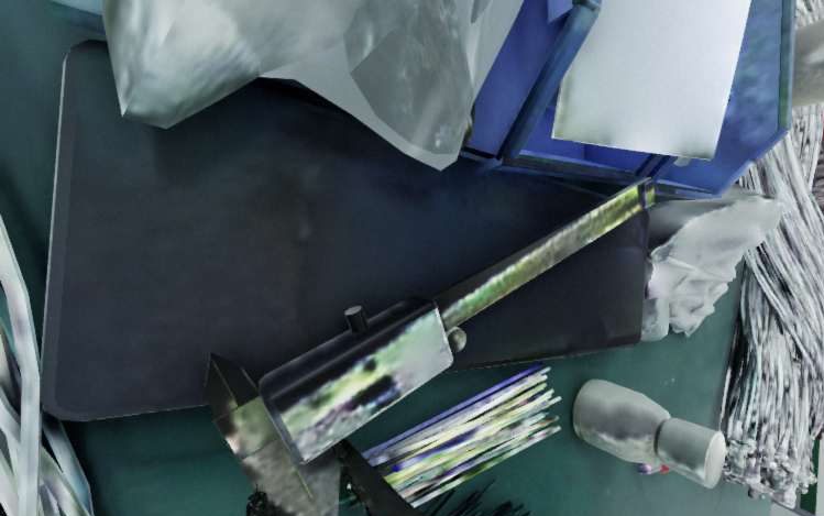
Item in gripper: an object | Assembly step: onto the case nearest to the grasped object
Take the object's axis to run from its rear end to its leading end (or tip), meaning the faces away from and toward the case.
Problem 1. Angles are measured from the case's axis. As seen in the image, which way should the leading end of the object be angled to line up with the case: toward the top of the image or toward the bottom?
bottom

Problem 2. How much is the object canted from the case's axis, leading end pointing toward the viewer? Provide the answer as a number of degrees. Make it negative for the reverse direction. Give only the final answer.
-1

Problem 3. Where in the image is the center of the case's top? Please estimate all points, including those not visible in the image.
[495, 265]

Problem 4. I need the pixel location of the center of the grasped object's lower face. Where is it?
[511, 275]

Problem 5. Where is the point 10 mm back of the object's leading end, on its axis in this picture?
[528, 278]

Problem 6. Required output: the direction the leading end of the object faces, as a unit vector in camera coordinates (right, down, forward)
[-0.52, -0.13, 0.85]

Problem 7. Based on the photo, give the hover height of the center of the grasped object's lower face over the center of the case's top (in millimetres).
11.0

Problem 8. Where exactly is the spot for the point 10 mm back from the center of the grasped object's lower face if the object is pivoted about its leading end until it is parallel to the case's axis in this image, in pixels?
[529, 276]

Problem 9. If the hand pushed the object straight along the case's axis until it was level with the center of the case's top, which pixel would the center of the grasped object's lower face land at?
[494, 273]
